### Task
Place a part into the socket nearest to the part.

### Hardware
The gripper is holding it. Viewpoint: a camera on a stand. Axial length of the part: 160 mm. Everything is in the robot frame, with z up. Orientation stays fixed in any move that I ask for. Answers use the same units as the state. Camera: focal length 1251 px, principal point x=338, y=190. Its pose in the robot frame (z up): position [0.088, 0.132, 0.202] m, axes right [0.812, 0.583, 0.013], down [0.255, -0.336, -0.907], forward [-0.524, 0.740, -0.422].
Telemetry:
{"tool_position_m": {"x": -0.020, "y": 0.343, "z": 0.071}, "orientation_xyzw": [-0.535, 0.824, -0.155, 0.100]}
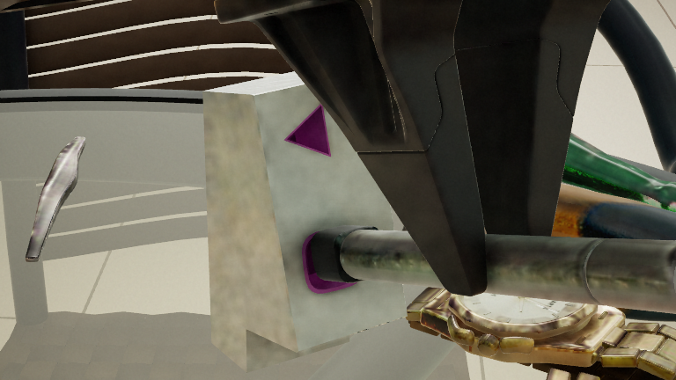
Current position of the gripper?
{"x": -0.020, "y": 0.343, "z": 0.071}
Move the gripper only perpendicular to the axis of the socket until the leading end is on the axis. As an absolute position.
{"x": -0.020, "y": 0.343, "z": 0.069}
